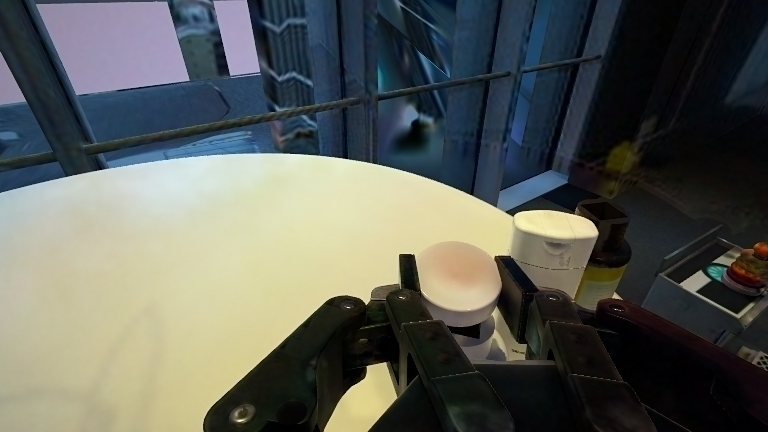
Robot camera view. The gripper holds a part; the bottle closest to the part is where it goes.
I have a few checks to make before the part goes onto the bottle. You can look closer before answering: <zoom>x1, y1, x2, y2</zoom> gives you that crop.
<zoom>370, 220, 570, 420</zoom>
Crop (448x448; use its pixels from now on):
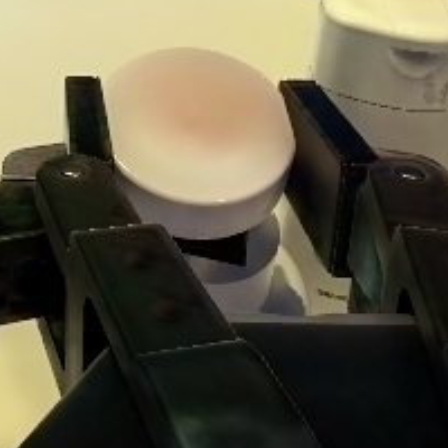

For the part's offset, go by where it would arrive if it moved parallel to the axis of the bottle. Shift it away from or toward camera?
Away

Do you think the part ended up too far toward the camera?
Yes

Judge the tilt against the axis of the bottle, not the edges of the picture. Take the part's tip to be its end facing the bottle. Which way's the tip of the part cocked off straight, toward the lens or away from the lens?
Away

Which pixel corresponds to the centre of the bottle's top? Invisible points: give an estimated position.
(201, 220)

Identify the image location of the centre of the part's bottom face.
(188, 154)

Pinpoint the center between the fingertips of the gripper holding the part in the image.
(184, 121)

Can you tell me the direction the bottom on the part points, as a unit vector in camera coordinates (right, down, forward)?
[0.02, 0.74, 0.67]

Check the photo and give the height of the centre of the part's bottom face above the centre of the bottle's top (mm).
24 mm

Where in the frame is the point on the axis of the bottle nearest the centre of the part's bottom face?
(212, 140)

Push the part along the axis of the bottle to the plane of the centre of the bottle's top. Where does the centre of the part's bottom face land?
(178, 235)
